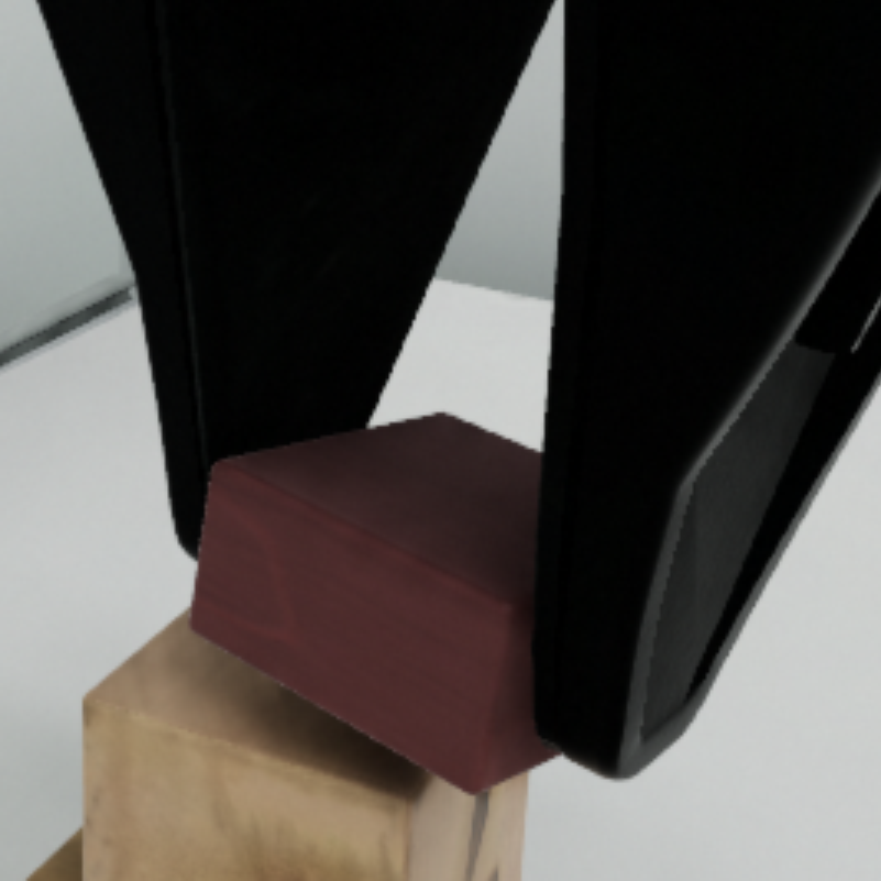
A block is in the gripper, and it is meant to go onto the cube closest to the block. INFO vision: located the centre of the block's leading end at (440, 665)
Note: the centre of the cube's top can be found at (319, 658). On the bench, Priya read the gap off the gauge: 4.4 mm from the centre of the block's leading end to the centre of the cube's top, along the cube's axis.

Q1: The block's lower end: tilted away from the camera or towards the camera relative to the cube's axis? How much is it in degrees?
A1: towards, 4.5°
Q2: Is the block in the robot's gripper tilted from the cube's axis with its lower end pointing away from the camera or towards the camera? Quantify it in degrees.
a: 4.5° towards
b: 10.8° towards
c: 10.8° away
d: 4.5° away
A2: a
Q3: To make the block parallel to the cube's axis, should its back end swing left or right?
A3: left
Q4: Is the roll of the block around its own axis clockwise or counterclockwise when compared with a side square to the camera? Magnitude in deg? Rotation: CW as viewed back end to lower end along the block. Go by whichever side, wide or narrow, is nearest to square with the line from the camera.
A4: clockwise, 34.2°
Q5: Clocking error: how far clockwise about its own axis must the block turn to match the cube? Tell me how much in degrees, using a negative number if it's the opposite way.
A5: -16.3
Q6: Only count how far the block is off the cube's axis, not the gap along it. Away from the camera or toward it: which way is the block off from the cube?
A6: toward
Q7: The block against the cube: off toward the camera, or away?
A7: toward the camera
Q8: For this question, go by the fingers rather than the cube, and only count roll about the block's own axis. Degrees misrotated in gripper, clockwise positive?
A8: +2.4°
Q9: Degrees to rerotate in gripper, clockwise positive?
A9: -2.4°
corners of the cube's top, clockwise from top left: (75, 693), (249, 549), (545, 626), (408, 799)
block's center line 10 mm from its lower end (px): (461, 548)
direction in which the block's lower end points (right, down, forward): [-0.15, 0.96, 0.22]
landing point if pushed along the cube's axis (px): (437, 713)
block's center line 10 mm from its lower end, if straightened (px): (445, 551)
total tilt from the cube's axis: 8.5°
